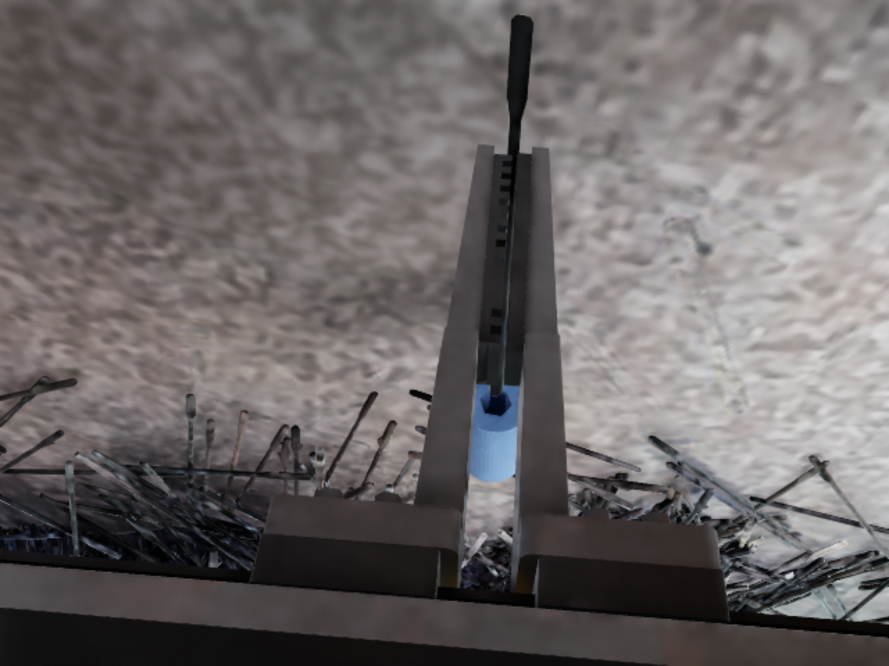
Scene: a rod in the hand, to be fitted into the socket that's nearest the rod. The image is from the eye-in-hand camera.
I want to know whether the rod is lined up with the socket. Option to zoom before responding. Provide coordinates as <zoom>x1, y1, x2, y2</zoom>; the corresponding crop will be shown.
<zoom>420, 350, 560, 490</zoom>
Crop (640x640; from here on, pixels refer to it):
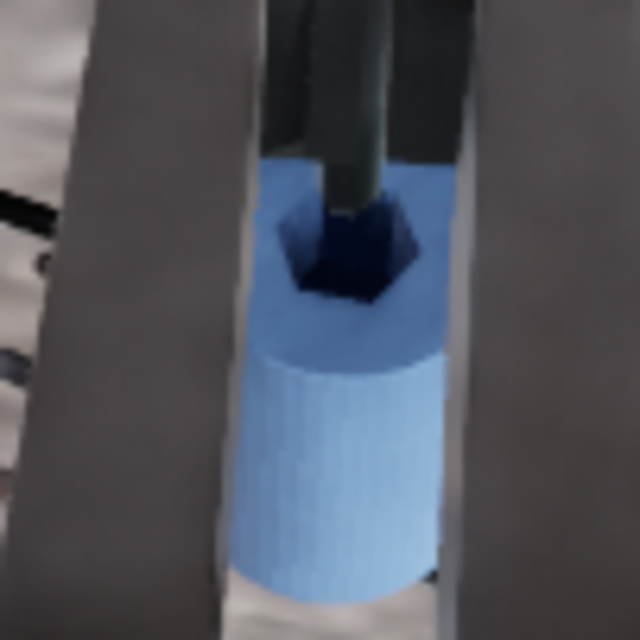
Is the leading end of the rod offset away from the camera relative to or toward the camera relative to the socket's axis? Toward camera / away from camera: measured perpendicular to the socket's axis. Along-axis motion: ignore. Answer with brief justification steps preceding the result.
Leading end at [346, 204], socket at [347, 241]
Gap along the axis ≈ 10.3 mm
Pushed straight in, it lands at [340, 287]
Its miss has a component of 47.3 px toward the camera
Scale that way ≈ 13.32 px/mm
Offset = 47.3 / 13.32 = 3.6 mm
Final answer: Toward
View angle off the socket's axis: 31°
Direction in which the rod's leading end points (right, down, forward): [0.00, 0.65, 0.76]
